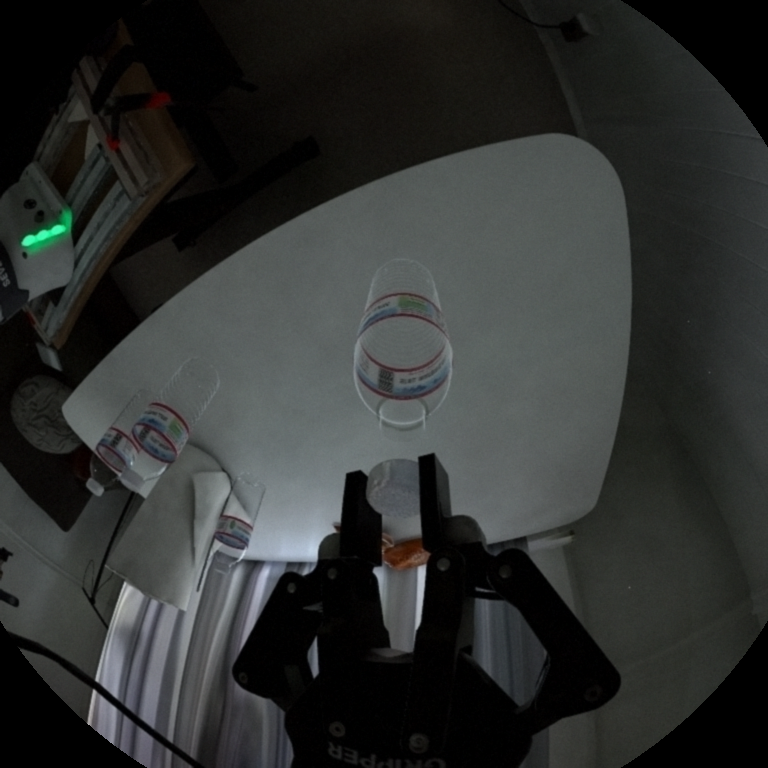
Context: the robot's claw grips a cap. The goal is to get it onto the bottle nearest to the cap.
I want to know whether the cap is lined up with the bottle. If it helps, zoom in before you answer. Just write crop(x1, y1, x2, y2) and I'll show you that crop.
crop(320, 360, 500, 540)
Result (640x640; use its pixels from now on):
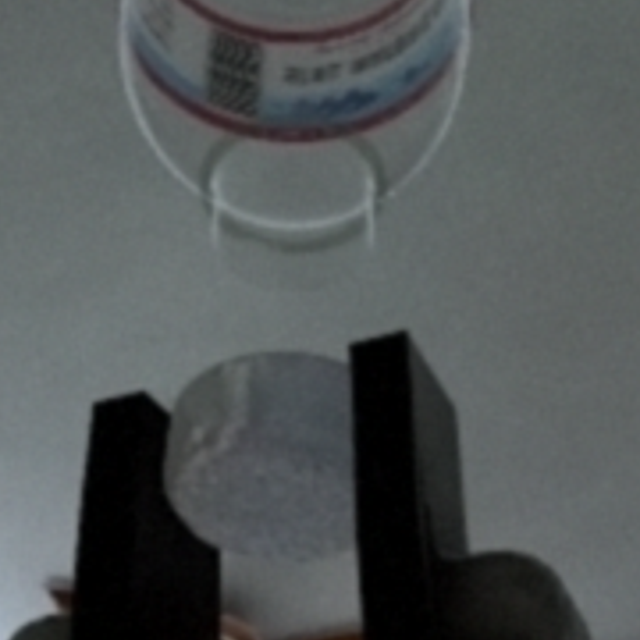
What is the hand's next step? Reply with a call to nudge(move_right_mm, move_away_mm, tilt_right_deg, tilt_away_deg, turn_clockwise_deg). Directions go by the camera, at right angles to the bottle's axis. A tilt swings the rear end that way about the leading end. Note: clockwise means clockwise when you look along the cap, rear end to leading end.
nudge(0.2, -2.3, 2, 6, 0)
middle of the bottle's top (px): (292, 240)
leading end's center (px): (287, 427)
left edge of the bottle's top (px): (211, 239)
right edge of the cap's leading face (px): (403, 431)
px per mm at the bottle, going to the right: 7.2
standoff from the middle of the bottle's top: 30 mm
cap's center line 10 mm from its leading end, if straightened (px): (285, 497)
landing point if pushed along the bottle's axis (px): (290, 252)
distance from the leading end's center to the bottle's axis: 2 mm
